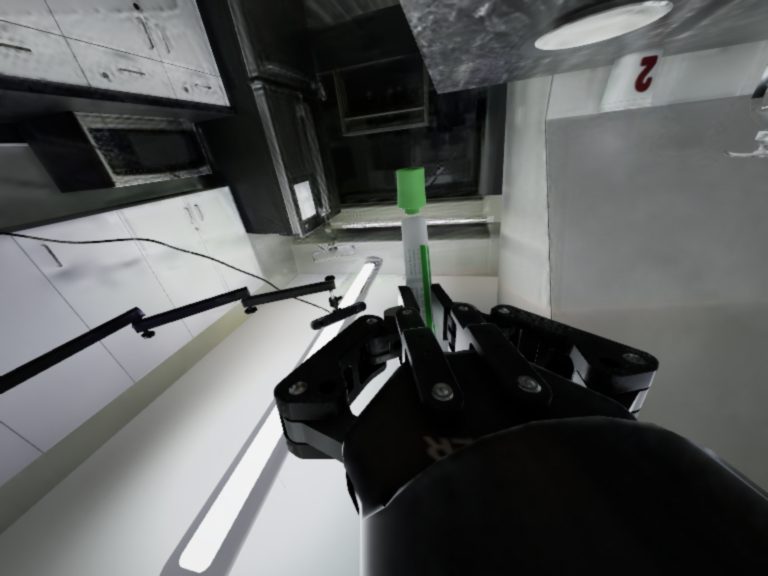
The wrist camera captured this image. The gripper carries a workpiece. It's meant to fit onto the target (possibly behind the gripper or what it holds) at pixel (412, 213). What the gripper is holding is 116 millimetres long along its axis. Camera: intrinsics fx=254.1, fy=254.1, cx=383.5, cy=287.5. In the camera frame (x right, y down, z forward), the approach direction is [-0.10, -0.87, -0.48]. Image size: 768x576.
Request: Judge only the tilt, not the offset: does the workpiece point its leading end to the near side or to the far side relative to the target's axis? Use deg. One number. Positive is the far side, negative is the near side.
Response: 32

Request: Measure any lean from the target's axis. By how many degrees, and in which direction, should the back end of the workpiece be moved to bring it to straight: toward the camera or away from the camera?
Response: 32°, away from the camera

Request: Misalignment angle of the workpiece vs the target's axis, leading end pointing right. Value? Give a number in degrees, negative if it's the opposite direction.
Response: -2

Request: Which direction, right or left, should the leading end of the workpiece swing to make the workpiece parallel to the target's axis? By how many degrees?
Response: 2° right

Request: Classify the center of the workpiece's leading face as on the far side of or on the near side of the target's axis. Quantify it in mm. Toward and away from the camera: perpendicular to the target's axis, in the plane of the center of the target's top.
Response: Hard to tell from this view: probably between 10.0 mm to the near side and 2.0 mm to the far side. I'd look again from closer, or from another side.

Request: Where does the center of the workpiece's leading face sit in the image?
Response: (413, 220)

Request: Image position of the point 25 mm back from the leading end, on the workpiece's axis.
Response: (416, 256)

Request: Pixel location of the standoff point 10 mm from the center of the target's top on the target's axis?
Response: (412, 227)

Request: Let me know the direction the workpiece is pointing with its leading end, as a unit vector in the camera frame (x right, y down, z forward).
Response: [-0.07, -1.00, 0.06]

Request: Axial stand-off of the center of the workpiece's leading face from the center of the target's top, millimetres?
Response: 5.0 mm

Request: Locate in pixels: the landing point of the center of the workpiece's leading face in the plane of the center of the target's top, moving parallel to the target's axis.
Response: (413, 212)

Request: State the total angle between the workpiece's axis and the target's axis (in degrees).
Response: 33
